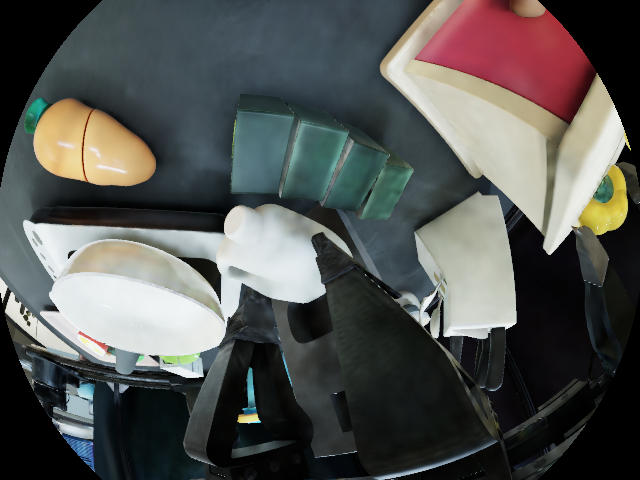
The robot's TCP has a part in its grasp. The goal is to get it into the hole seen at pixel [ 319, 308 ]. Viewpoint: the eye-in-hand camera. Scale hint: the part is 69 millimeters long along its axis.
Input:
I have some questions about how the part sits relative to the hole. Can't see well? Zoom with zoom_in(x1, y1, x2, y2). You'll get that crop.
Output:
zoom_in(160, 180, 400, 420)
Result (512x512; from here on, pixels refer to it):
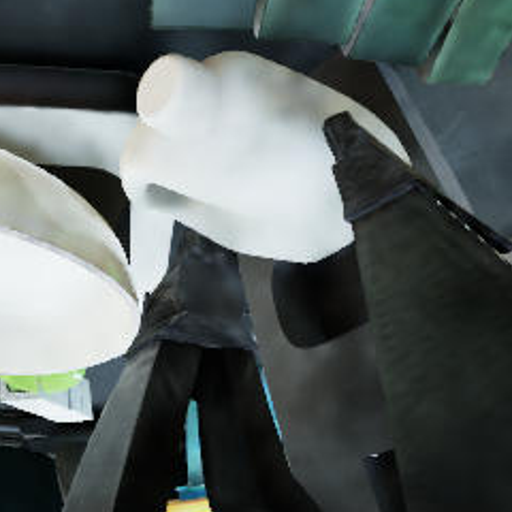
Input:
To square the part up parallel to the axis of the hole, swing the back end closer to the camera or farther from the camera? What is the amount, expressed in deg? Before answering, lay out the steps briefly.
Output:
If it were straight, the part would be seen about 40° from end-on
It's seen about 31° from end-on
Its back end leans 40 - 31 = 9° closer to the camera, so its leading end points farther from the camera
So: farther, 9°
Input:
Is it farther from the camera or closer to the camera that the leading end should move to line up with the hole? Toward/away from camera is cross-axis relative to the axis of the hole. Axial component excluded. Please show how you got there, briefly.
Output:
Leading end at (341, 193), hole at (339, 274)
Gap along the axis ≈ 3.4 mm
Pushed straight in, it lands at (348, 197)
Its miss has a component of 24.7 px farther from the camera
Scale that way ≈ 3.01 px/mm
Offset = 24.7 / 3.01 = 8.2 mm
So: closer
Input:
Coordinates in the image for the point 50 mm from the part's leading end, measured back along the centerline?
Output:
(210, 142)
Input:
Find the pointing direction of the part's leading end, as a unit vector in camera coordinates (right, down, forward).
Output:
[0.48, 0.29, 0.83]
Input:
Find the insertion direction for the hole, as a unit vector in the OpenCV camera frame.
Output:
[0.55, 0.42, 0.72]
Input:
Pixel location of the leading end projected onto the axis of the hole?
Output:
(332, 272)
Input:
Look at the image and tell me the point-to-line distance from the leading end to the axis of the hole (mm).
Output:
21.5 mm
